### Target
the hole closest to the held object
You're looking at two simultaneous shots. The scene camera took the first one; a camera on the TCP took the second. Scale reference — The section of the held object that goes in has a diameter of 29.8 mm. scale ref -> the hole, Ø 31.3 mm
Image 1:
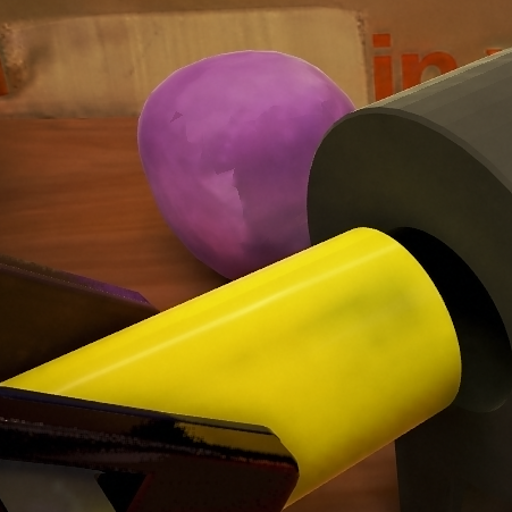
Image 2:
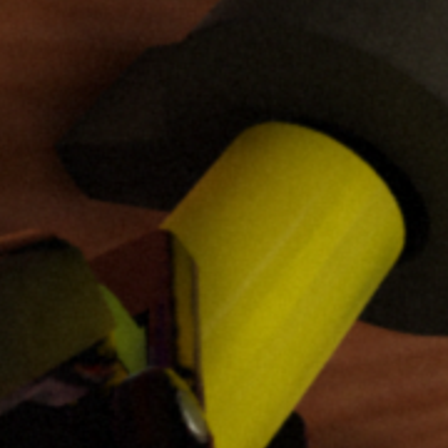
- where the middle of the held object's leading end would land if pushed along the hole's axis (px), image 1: [422, 304]
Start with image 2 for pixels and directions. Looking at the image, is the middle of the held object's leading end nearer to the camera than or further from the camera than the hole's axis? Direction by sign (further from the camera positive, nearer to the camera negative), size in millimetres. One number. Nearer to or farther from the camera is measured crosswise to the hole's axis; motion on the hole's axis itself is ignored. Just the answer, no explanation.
-3.1
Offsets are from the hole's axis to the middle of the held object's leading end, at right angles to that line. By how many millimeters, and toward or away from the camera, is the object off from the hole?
3.1 mm toward the camera.
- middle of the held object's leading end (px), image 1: [396, 320]
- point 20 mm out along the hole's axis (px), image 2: [268, 288]
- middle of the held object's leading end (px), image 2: [315, 199]
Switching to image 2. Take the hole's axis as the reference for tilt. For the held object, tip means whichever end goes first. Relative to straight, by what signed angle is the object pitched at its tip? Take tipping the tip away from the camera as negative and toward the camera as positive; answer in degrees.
-3.1°
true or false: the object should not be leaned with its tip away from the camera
true
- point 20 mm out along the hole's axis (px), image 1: [331, 389]
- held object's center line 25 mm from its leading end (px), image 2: [223, 319]
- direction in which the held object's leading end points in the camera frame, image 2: [0.58, -0.52, 0.63]
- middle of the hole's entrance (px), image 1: [438, 322]
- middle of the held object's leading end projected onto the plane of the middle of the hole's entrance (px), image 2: [332, 176]
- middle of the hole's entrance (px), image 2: [337, 193]
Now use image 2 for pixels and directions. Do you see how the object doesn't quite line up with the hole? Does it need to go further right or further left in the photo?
It needs to go further right.
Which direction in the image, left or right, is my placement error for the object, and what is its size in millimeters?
Left, 2.2 mm
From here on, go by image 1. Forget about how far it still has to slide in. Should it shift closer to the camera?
Yes
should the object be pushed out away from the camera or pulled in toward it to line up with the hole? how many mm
pulled in toward the camera, 1.4 mm
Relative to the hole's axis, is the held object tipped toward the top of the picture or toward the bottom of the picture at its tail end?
up
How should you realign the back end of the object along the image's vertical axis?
Tilt it down
